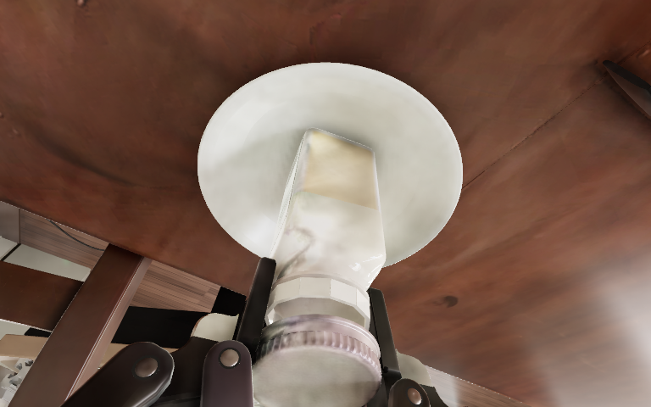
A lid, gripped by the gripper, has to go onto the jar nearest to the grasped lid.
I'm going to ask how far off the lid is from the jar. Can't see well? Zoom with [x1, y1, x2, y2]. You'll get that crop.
[210, 177, 440, 407]
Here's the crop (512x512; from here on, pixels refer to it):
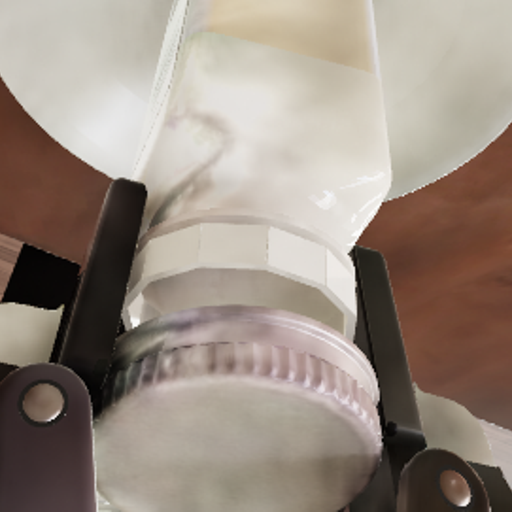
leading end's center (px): [232, 397]
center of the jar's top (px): [238, 327]
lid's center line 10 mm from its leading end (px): [231, 466]
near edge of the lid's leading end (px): [238, 302]
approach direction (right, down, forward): [0.06, -0.66, 0.75]
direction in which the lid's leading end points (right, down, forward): [-0.02, -0.53, 0.85]
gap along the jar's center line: 10 mm
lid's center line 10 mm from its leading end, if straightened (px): [225, 470]
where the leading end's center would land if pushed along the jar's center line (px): [237, 333]
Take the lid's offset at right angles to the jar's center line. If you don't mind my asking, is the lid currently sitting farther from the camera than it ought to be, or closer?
farther
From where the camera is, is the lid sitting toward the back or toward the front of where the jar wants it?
back
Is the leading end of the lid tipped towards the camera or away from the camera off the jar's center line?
away
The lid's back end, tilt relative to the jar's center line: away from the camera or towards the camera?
towards
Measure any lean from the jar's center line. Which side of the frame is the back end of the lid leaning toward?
Right
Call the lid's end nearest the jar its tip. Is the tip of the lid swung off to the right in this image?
No.
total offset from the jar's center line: 2 mm
